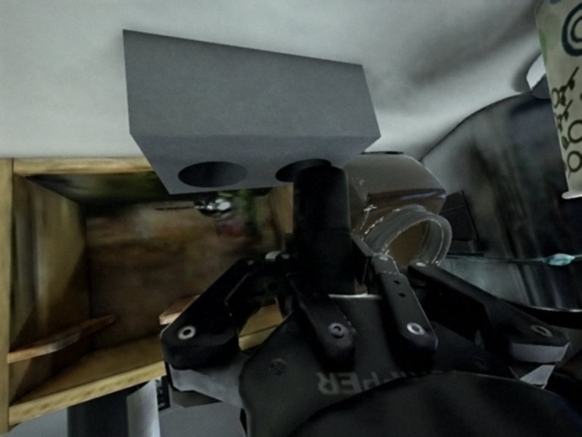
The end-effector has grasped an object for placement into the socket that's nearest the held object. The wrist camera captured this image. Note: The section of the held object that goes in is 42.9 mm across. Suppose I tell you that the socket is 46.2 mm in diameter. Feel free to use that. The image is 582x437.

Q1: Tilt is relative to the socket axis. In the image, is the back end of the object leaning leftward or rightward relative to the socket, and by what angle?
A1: Leftward, 9.8°
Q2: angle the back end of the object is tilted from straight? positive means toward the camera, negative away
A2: +7.7°
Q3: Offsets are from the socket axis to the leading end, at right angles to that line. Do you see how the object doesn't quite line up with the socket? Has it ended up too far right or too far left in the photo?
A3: It's ended up too far right.
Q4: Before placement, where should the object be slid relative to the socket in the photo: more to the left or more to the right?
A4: It should be slid more to the left.
